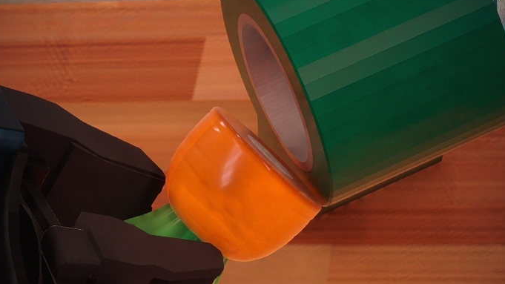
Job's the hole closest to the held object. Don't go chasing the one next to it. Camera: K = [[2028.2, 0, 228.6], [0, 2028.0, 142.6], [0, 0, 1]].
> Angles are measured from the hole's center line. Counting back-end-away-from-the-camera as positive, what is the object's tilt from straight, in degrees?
16.3 degrees

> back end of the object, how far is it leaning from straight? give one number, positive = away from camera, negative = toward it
+16.3°

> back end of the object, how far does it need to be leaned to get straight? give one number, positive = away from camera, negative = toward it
-16.3°

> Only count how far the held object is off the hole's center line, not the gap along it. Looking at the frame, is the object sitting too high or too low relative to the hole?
Too low

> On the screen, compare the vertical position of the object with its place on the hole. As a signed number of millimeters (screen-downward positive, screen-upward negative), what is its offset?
+14.1 mm

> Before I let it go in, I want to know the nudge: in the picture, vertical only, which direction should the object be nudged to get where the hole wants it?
Up

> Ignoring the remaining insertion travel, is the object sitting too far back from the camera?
No.

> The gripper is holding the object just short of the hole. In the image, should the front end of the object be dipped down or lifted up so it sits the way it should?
down

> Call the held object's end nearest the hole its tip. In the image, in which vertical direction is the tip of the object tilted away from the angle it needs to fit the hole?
Up

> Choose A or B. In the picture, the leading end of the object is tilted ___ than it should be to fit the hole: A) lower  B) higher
B
